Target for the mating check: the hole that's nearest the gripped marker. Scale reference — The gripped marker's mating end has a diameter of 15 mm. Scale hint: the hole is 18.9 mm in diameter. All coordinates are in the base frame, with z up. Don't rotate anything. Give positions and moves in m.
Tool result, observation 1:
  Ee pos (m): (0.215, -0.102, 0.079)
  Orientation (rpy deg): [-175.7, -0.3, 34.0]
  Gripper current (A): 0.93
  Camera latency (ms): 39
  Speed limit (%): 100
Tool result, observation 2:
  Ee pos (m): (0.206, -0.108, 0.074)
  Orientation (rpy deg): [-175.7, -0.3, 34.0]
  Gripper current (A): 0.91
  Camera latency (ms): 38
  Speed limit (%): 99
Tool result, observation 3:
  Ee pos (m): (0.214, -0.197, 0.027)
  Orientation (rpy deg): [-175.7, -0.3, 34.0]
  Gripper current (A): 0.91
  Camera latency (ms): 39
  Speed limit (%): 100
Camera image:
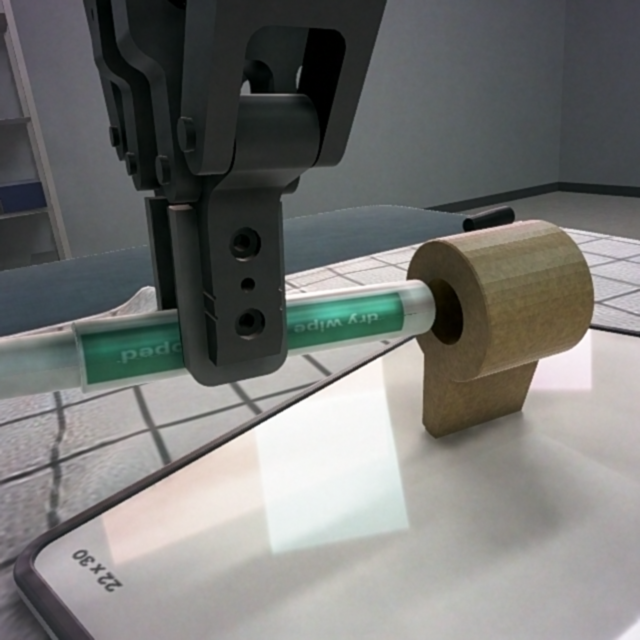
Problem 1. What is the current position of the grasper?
(0.214, -0.197, 0.027)
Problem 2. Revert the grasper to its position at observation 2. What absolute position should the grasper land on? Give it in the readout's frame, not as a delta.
(0.206, -0.108, 0.074)
